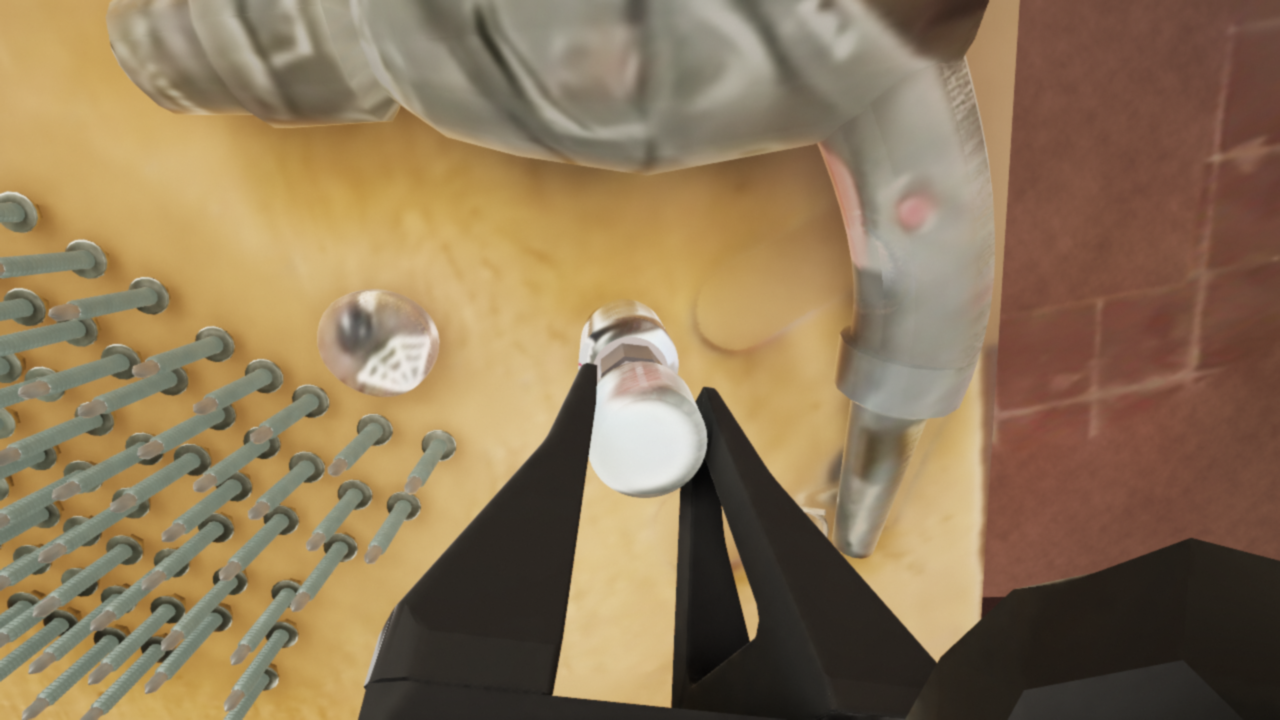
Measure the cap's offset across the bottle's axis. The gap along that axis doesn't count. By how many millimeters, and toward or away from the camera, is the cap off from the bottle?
3 mm toward the camera.
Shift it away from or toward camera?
Away
